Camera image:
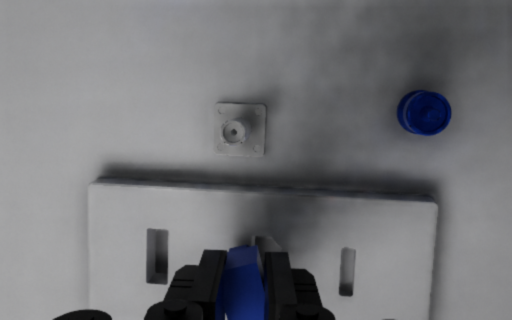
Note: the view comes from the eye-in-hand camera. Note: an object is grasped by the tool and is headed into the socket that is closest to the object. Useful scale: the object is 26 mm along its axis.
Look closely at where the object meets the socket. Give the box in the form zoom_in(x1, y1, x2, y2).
zoom_in(190, 200, 310, 320)
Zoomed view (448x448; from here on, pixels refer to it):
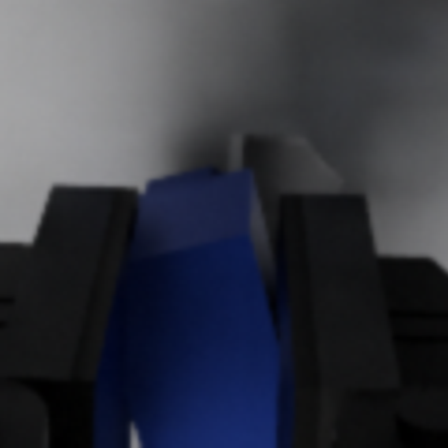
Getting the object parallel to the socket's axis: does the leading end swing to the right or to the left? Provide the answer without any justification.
right
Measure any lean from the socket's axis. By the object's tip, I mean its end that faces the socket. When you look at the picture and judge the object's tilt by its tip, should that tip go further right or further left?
The tip should go further right.
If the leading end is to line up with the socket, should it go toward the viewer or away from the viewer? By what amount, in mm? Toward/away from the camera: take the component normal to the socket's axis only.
2.9 mm toward
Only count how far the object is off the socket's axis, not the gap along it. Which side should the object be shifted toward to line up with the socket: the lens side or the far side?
the lens side
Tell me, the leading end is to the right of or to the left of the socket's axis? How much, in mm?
5.5 mm left
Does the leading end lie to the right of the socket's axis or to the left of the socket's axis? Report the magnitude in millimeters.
5.5 mm left
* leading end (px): x=212, y=257
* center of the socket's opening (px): x=283, y=238
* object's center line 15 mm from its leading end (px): x=208, y=322
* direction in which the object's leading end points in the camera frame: [0.01, -0.14, 0.99]
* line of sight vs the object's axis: 20°
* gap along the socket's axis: 2.2 mm
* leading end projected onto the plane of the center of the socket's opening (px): x=215, y=249
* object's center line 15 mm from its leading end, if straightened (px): x=190, y=319
